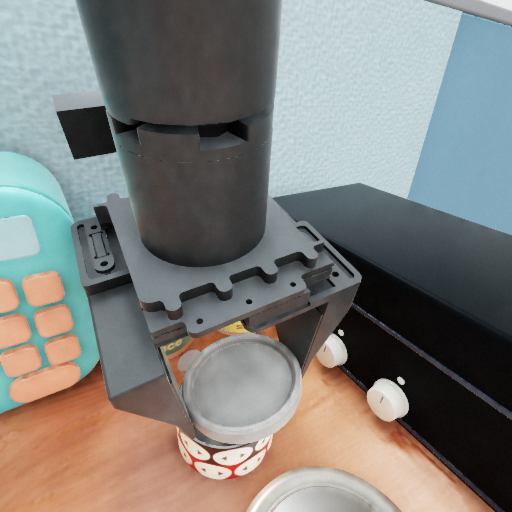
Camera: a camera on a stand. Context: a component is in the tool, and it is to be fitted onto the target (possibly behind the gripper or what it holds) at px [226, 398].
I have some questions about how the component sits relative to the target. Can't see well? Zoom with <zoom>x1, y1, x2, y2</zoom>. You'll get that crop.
<zoom>120, 252, 380, 512</zoom>
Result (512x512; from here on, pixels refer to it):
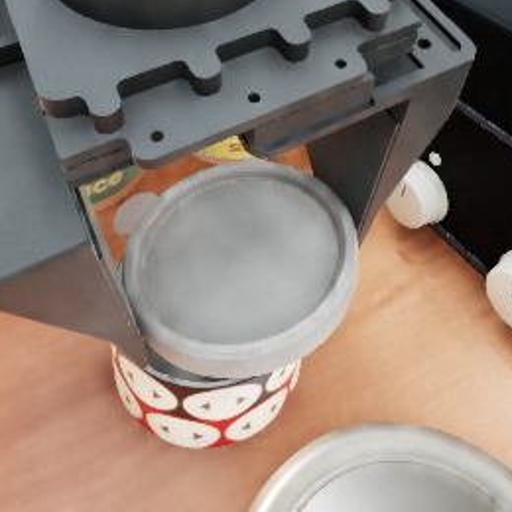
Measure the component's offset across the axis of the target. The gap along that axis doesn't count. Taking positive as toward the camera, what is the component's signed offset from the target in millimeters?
+7.5 mm
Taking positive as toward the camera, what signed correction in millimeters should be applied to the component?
-7.5 mm
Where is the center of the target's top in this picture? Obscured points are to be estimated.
[209, 288]
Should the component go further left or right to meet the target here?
left
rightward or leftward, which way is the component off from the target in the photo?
rightward
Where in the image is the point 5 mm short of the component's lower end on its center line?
[240, 252]
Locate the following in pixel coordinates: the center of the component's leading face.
[242, 264]
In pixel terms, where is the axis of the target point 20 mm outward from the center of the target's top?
[210, 244]
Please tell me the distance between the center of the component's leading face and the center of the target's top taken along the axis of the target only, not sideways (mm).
20.8
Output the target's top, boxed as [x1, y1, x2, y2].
[108, 211, 309, 389]
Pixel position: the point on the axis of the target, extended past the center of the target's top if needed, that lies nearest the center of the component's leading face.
[210, 242]
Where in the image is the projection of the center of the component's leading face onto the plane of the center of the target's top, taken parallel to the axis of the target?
[240, 310]
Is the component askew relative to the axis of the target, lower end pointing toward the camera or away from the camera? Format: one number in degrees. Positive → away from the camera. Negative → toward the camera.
0
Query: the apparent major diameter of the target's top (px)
202
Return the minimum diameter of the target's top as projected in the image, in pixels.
175
